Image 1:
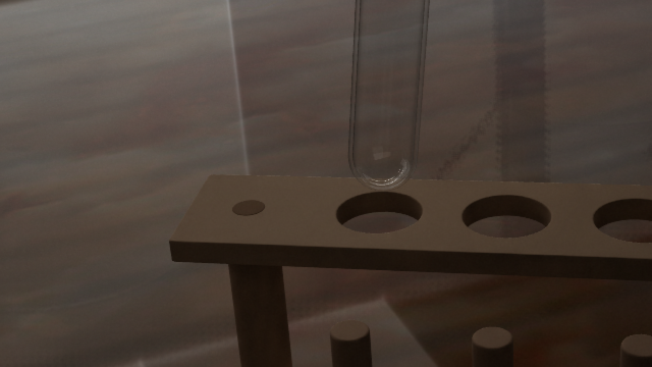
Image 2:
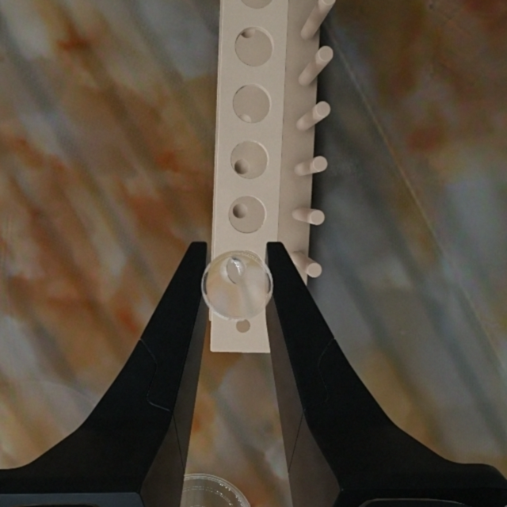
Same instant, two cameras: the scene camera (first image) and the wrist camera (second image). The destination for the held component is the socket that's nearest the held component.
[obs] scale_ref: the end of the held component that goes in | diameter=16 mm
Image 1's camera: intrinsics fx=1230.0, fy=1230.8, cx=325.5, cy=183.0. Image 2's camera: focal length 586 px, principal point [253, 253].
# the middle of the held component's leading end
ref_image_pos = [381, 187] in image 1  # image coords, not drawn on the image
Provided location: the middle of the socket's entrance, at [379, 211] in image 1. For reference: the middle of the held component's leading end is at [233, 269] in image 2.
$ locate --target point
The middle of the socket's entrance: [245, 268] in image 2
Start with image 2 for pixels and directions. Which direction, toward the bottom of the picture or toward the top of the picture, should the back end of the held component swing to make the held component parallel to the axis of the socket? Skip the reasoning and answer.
Down
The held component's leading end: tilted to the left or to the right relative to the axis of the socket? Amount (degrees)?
2° right
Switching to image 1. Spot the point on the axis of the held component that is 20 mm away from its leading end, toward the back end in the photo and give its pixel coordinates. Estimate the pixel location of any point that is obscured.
[386, 107]
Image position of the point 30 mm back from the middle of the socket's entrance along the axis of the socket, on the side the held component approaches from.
[372, 90]
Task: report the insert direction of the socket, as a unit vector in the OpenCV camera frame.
[0.07, 0.89, 0.45]
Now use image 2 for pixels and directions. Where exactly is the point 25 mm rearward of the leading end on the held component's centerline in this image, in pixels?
[233, 270]
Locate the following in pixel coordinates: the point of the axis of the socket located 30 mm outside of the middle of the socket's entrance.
[249, 276]
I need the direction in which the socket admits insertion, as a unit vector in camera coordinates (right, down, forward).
[-0.07, -0.10, 0.99]
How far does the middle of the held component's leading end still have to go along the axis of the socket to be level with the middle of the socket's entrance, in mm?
3 mm
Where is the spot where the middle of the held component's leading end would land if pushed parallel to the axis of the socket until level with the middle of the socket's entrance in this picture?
[233, 269]
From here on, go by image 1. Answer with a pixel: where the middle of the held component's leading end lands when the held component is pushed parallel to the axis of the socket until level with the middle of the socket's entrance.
[381, 198]
